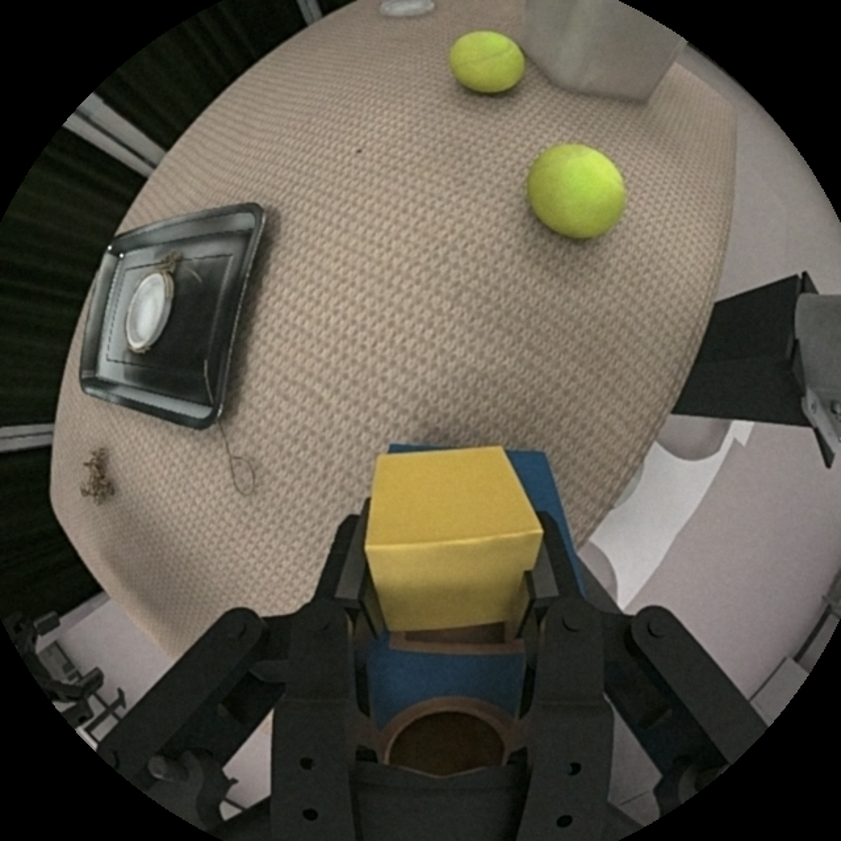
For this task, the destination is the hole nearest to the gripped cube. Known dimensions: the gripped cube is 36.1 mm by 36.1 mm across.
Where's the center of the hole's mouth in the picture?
(460, 595)
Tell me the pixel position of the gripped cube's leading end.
(447, 578)
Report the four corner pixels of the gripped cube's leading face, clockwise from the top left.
(391, 541), (493, 532), (518, 619), (387, 632)
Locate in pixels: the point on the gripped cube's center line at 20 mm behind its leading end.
(447, 534)
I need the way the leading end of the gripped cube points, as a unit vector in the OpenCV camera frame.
[0.06, 0.90, 0.43]
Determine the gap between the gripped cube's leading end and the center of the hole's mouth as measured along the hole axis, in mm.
15.0
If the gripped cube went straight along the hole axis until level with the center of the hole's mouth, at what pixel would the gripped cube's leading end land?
(444, 598)
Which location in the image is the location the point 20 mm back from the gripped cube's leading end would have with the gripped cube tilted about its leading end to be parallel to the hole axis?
(453, 542)
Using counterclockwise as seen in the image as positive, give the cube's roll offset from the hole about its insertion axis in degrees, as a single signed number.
8
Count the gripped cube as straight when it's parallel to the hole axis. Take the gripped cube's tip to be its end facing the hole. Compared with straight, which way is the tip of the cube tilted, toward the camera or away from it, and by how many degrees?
Toward the camera, 7°
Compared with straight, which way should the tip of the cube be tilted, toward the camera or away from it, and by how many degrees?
Away from the camera, 7°
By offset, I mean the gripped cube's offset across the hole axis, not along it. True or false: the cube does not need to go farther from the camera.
False
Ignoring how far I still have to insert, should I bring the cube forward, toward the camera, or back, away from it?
I should bring it back.
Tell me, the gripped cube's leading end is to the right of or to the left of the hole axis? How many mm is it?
5.3 mm left
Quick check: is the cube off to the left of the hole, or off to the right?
It's off to the left.
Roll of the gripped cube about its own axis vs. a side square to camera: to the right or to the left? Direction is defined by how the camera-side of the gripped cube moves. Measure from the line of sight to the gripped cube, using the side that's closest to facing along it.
right
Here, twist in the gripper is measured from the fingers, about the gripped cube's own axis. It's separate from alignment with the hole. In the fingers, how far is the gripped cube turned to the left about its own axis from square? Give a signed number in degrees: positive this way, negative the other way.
-6
